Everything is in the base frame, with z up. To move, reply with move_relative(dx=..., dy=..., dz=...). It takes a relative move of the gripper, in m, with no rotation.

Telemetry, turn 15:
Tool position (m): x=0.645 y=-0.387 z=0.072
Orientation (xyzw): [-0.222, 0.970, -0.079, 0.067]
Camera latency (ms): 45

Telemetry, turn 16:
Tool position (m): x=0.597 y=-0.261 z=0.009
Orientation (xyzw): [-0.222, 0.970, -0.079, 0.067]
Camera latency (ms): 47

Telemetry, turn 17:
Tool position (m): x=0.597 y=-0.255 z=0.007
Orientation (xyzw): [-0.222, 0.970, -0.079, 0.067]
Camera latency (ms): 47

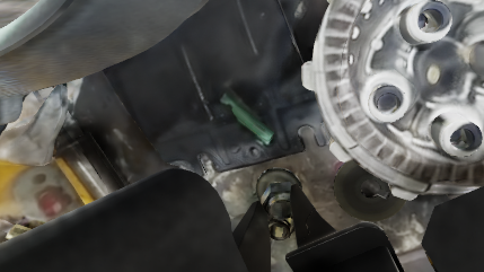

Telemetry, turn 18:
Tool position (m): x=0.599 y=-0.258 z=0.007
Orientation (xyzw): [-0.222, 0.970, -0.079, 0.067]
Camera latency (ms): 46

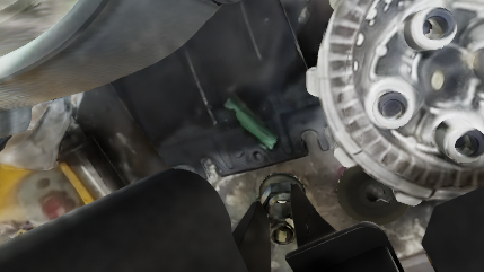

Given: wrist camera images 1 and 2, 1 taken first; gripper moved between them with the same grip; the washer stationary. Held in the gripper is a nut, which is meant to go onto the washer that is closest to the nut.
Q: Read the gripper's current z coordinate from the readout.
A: 0.007 m

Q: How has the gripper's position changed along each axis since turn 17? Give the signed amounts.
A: x=0.002 y=-0.003 z=0.000

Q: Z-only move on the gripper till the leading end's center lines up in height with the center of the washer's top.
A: move_relative(dx=0.000, dy=0.000, dz=-0.006)

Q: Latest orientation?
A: [-0.222, 0.970, -0.079, 0.067]
